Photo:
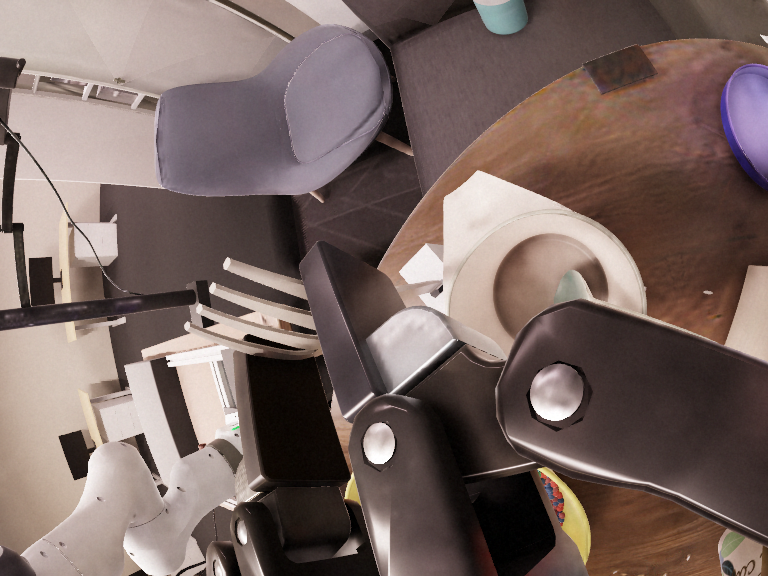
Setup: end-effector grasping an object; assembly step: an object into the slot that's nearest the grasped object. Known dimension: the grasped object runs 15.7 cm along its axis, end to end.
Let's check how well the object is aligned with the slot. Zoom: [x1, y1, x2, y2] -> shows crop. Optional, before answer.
[380, 230, 480, 330]
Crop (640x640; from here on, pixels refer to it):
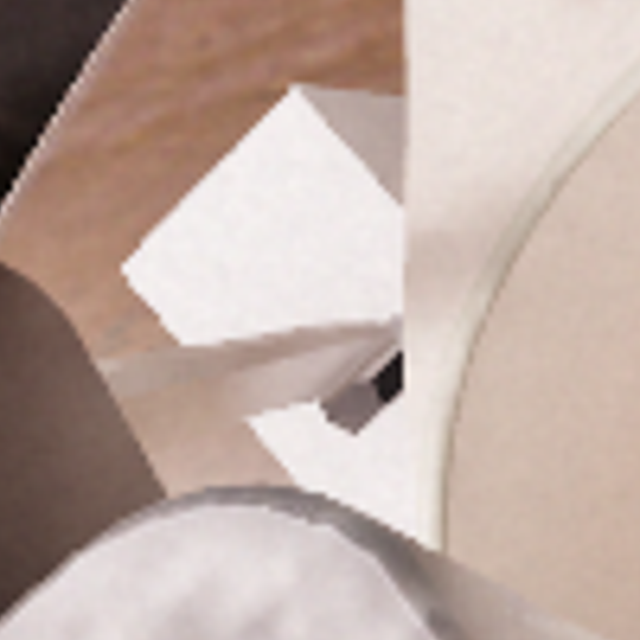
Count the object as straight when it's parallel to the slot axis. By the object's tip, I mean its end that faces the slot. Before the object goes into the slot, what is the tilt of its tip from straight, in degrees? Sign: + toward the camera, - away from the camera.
-8°
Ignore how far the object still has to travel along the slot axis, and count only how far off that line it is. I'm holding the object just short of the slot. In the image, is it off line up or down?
up
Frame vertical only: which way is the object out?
Toward the top
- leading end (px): (355, 360)
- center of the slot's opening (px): (374, 376)
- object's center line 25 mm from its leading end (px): (287, 380)
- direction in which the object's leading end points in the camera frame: [0.37, -0.07, 0.93]
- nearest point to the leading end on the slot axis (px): (362, 379)
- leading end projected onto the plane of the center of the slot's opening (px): (367, 358)
